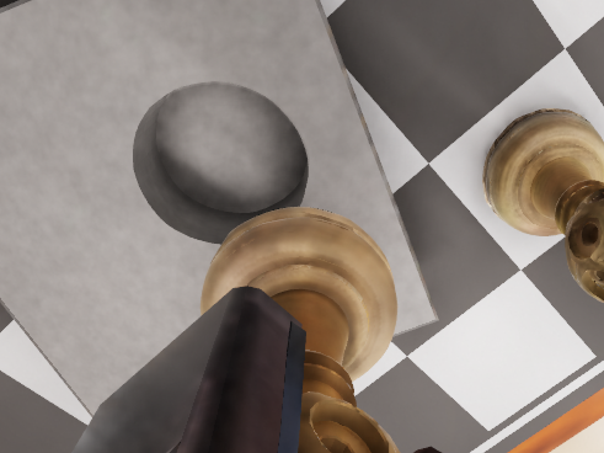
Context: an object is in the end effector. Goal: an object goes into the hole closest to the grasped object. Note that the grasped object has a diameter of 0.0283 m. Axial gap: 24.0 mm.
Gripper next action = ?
Move the object 17.1 mm left and 7.6 mm closer to the camera. Then guide it straight in.
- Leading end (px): (301, 287)
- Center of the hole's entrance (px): (222, 168)
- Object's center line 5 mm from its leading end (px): (300, 303)
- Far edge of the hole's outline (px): (208, 243)
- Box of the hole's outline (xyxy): [133, 81, 308, 244]
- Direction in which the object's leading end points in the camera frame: [-0.09, -0.41, 0.91]
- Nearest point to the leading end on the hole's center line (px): (198, 219)
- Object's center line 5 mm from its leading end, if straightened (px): (301, 304)
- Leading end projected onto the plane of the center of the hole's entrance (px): (304, 226)
